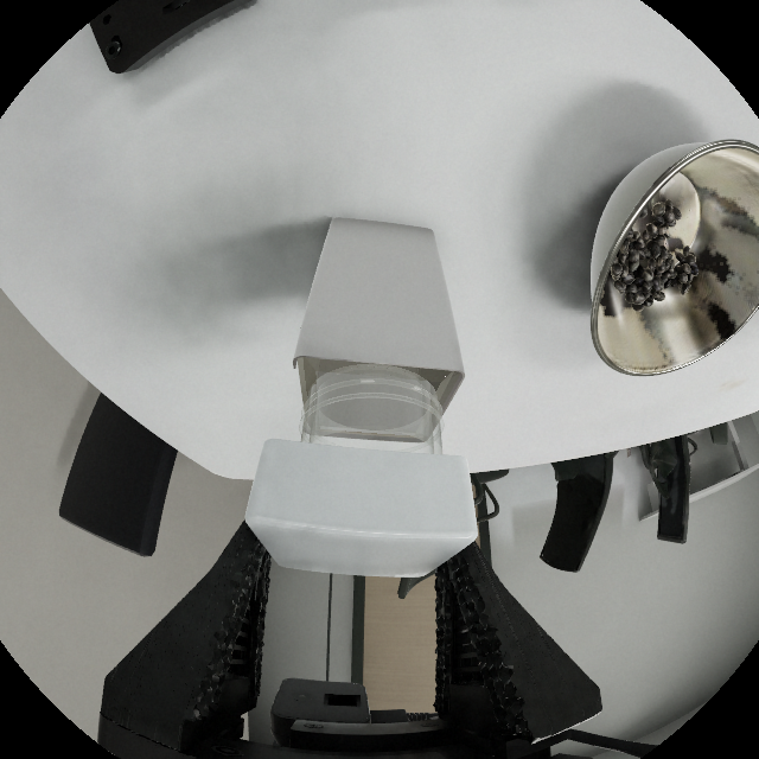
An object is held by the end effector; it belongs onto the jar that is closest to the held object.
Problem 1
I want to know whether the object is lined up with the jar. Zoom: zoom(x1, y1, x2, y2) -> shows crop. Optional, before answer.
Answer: zoom(200, 300, 530, 630)
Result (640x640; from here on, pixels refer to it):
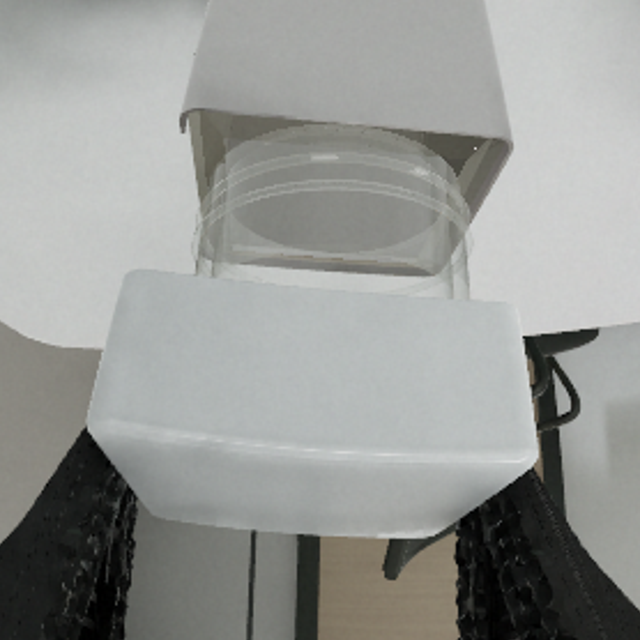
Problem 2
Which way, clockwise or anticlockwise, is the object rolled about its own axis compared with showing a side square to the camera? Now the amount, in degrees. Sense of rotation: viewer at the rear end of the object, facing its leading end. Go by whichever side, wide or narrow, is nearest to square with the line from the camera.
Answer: Clockwise, 3°
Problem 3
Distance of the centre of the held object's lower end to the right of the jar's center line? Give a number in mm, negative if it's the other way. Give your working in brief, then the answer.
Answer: Leading end at [309, 375], jar at [331, 306]
Gap along the axis ≈ 13.5 mm
Pushed straight on, it lands at [312, 305]
Its miss has a component of 18.6 px to the left
Scale that way ≈ 5.33 px/mm
Offset = 18.6 / 5.33 = 3.5 mm
Final answer: -3.5
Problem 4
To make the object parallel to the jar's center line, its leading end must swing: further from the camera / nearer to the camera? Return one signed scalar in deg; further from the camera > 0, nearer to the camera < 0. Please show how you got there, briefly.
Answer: If it were straight, the object would be seen about 75° from end-on
It's seen about 66° from end-on
Its rear end leans 75 - 66 = 9° nearer to the camera, so its leading end points further from the camera
Final answer: -9
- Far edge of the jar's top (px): [328, 348]
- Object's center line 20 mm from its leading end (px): [303, 481]
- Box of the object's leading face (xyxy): [118, 263, 527, 435]
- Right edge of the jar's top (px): [467, 309]
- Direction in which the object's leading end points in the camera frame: [0.02, -0.71, 0.71]
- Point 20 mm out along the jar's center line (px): [328, 410]
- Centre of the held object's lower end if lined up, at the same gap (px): [329, 375]
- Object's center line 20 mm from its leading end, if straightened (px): [305, 484]
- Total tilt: 9°
